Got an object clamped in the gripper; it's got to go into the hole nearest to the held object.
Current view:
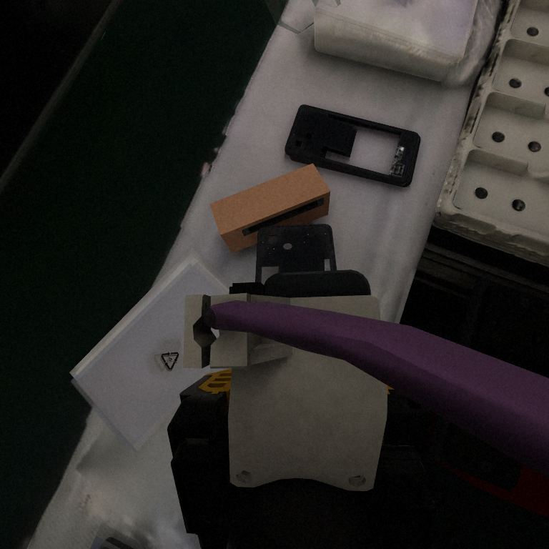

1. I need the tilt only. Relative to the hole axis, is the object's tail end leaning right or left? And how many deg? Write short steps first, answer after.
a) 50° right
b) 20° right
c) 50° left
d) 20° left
Leading end at (294, 226)
30 mm back along its center line: (295, 251)
If it were straight, that would be at (305, 249)
The difference has a component of 10.4 px left
At about 1.03 px/mm, that's 10.4 / 1.03 = 10.1 mm
Its tail end leans asin(10.1 / 30) = 20° that way, so its leading end points right
=> d
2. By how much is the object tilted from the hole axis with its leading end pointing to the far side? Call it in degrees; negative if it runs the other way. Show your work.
Leading end at (294, 226)
30 mm back along its center line: (295, 251)
If it were straight, that would be at (305, 249)
The difference has a component of 1.9 px to the near side
At about 0.47 px/mm, that's 1.9 / 0.47 = 4.0 mm
Its tail end leans asin(4.0 / 30) = 8° that way, so its leading end points to the far side
=> +8
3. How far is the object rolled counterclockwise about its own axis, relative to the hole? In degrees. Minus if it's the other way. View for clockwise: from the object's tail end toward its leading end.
-3
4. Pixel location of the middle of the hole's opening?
(283, 217)
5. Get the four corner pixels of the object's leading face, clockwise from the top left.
(260, 226), (328, 222), (328, 227), (261, 230)
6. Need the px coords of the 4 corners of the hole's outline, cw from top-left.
(247, 228), (317, 200), (317, 206), (250, 233)
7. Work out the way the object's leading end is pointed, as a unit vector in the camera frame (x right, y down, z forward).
[0.01, -0.89, 0.46]
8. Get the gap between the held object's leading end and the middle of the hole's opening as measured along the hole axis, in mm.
15.8
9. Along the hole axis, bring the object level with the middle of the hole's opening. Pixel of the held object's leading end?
(288, 215)
